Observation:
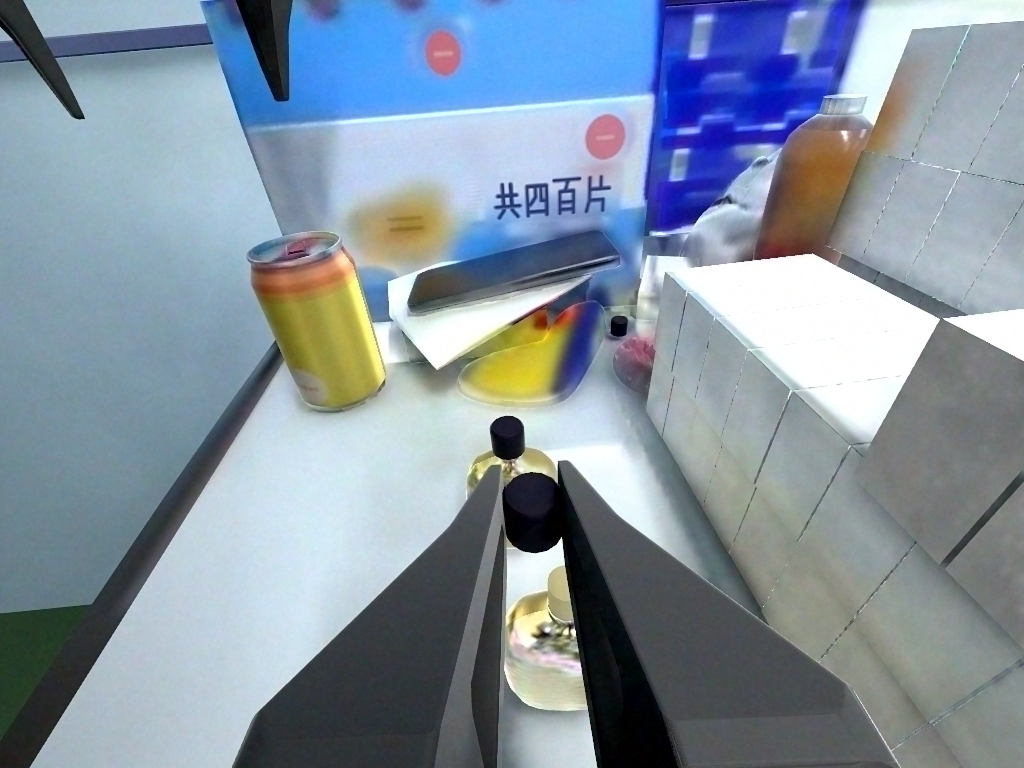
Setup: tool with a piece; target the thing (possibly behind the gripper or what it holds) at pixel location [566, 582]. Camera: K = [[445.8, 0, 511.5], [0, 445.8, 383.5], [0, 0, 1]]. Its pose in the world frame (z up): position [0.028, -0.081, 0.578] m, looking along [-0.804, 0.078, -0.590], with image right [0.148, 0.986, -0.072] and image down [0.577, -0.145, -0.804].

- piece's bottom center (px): (534, 528)
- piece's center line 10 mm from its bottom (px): (532, 503)
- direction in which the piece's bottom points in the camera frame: [0.07, 0.81, 0.58]
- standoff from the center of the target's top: 31.6 mm
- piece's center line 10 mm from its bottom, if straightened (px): (532, 503)
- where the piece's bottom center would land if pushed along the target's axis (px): (538, 592)
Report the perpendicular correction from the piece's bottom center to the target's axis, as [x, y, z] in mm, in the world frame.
[-1.6, 8.9, 0.0]
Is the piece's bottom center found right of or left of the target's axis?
left
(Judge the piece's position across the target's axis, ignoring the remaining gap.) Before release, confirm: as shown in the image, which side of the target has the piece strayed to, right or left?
Left
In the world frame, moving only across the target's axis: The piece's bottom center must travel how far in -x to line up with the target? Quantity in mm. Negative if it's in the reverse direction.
1.6
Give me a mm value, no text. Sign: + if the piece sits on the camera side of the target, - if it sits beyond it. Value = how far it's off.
3.2
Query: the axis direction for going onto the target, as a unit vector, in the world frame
[0.00, 0.00, -1.00]
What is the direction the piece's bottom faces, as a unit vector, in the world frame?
[0.01, -0.01, -1.00]
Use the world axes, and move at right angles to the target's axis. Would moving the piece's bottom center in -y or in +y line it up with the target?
+y
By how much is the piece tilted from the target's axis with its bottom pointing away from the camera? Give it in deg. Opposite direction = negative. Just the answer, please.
-1
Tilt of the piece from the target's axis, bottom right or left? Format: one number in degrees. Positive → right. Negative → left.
0
